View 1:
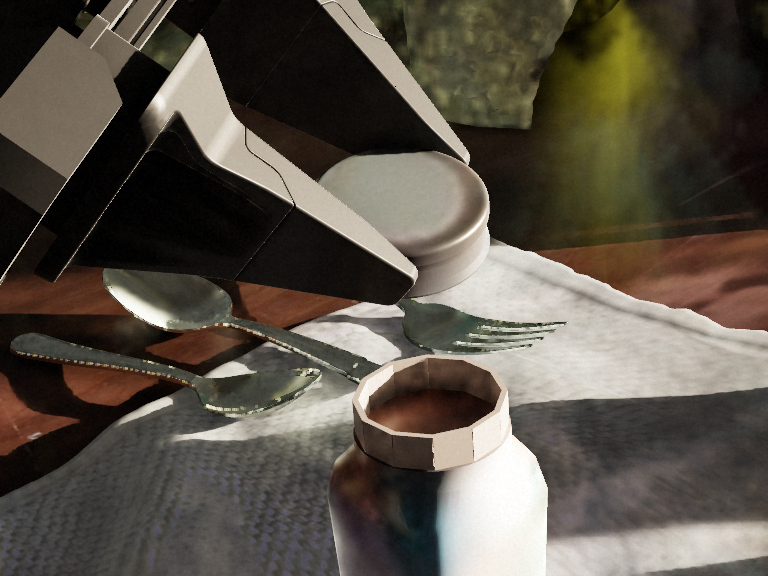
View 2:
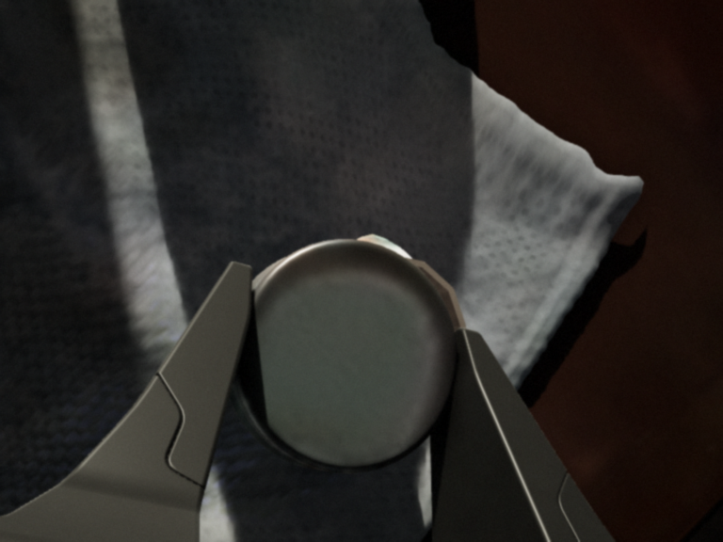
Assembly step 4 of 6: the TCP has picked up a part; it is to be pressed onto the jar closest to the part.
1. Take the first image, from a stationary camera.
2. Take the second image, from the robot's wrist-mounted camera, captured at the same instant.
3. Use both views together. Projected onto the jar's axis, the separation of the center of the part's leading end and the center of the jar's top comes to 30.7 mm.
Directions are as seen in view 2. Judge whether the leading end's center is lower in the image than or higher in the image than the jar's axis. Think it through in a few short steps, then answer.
Leading end at [331, 357], jar at [391, 330]
Gap along the axis ≈ 30.7 mm
Pushed straight on, it lands at [313, 356]
Its miss has a component of 26.2 px down in the image
Scale that way ≈ 4.35 px/mm
Offset = 26.2 / 4.35 = 6.0 mm
=> Lower

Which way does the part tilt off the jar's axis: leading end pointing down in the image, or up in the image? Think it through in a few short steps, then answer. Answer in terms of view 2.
Leading end at [331, 357]
10 mm back along its center line: [348, 354]
If it were straight, that would be at [338, 357]
The difference has a component of 3.3 px up in the image
At about 5.59 px/mm, that's 3.3 / 5.59 = 0.6 mm
Its tail end leans asin(0.6 / 10) = 3° that way, so its leading end points down in the image
=> Down

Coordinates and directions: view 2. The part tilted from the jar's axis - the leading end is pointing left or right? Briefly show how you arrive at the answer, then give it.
Leading end at [331, 357]
10 mm back along its center line: [348, 354]
If it were straight, that would be at [338, 357]
The difference has a component of 10.1 px right
At about 5.51 px/mm, that's 10.1 / 5.51 = 1.8 mm
Its tail end leans asin(1.8 / 10) = 10° that way, so its leading end points left
=> Left

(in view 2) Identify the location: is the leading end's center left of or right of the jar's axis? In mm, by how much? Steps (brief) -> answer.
Leading end at [331, 357], jar at [391, 330]
Gap along the axis ≈ 30.7 mm
Pushed straight on, it lands at [313, 356]
Its miss has a component of 77.7 px left
Scale that way ≈ 4.28 px/mm
Offset = 77.7 / 4.28 = 18.2 mm
=> 18.2 mm left

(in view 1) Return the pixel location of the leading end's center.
[399, 241]

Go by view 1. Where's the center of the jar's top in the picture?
[429, 394]

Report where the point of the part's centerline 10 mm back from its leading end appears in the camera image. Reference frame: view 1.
[398, 207]

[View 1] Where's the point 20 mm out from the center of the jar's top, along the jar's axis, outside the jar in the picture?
[424, 320]

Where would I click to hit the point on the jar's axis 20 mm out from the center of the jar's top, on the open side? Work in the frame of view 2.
[411, 327]

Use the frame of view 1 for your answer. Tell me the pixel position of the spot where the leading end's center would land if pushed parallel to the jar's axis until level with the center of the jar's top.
[407, 354]

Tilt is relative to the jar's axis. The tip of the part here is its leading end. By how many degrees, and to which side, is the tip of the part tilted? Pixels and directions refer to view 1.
3° to the left

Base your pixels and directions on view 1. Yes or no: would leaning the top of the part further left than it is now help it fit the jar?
yes

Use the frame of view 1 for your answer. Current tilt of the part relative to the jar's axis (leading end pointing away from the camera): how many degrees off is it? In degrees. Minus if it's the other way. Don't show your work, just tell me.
11

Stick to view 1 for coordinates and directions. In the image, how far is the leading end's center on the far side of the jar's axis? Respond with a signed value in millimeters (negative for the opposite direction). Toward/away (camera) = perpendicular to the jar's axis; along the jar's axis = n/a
18.5
